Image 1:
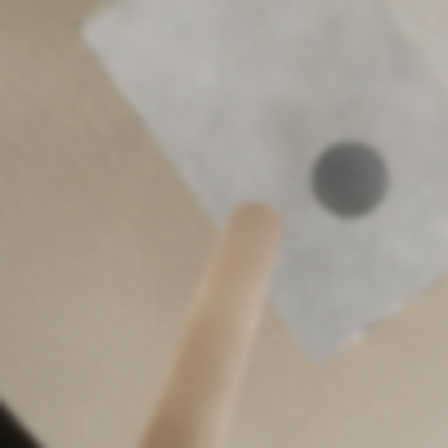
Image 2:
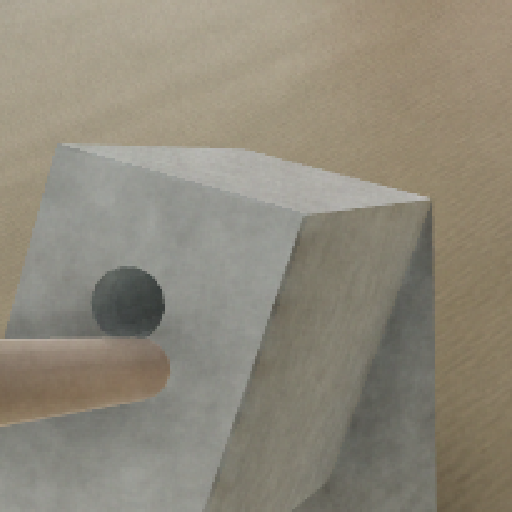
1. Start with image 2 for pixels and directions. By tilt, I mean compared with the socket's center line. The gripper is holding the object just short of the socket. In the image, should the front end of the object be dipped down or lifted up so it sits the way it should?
up

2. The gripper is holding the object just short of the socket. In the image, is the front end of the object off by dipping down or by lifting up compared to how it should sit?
down

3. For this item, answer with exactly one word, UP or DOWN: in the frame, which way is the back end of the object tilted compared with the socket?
UP

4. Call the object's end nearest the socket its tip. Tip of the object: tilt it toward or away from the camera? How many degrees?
Toward, 4°

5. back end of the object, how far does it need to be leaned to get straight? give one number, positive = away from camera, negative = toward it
+4°

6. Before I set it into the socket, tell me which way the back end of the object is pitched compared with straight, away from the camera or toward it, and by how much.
Toward the camera by 4°

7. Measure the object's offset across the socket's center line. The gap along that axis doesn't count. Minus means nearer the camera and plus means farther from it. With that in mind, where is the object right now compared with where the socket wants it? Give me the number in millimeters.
-3.2 mm

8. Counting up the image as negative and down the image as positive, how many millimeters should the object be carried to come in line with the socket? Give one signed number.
-4.5 mm

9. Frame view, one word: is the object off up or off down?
down
